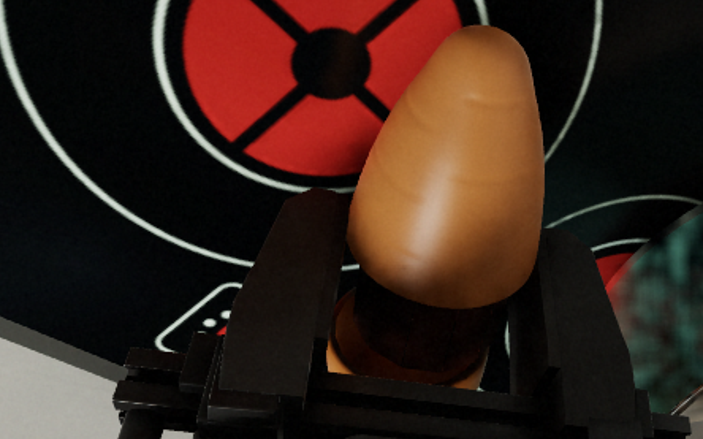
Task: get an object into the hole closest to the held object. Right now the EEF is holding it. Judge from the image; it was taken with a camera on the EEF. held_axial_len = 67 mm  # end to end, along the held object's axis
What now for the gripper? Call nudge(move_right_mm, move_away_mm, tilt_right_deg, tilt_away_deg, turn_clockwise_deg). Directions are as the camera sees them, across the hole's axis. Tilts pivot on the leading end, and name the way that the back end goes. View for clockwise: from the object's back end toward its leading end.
nudge(-3.1, 2.4, -5, 0, 0)
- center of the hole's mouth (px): [409, 329]
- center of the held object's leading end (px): [425, 316]
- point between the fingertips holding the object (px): [436, 243]
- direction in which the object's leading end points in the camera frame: [-0.23, 0.70, 0.67]
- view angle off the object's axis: 44°
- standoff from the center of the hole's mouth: 7 mm
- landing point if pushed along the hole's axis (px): [422, 338]
